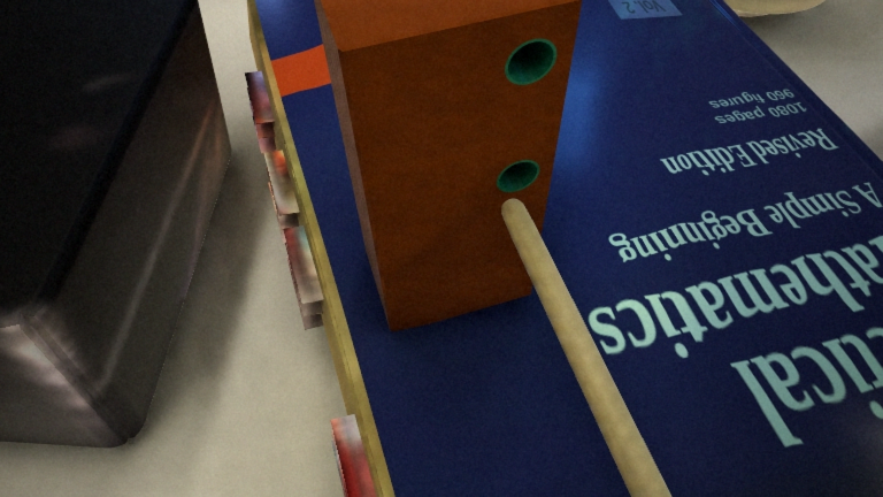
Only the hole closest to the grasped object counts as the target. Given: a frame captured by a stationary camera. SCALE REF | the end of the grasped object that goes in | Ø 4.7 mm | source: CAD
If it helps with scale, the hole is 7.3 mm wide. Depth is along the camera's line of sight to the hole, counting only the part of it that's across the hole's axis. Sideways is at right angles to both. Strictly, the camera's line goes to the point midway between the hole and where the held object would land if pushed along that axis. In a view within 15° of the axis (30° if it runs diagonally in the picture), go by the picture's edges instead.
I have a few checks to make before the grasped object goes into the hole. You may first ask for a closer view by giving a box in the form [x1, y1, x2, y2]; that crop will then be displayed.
[440, 130, 610, 300]
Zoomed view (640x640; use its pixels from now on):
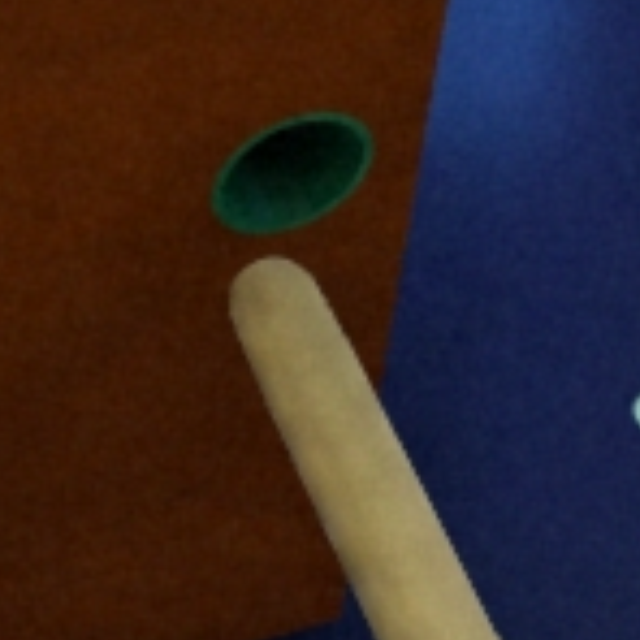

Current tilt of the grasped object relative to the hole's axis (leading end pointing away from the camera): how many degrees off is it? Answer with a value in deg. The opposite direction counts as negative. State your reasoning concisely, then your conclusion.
Leading end at [263, 280]
10 mm back along its center line: [340, 440]
If it were straight, that would be at [341, 442]
The difference has a component of 2.4 px closer to the camera
At about 11.06 px/mm, that's 2.4 / 11.06 = 0.2 mm
Its back end leans asin(0.2 / 10) = 1° that way, so its leading end points farther from the camera
Answer: 1

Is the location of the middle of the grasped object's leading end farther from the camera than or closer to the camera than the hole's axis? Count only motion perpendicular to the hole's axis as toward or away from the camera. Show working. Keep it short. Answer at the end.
Leading end at [263, 280], hole at [292, 174]
Gap along the axis ≈ 4.2 mm
Pushed straight in, it lands at [232, 216]
Its miss has a component of 10.0 px farther from the camera
Scale that way ≈ 12.13 px/mm
Offset = 10.0 / 12.13 = 0.8 mm
Answer: farther
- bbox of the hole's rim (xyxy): [221, 120, 363, 227]
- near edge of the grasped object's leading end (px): [250, 256]
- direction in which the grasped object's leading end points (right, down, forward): [-0.29, -0.77, 0.57]
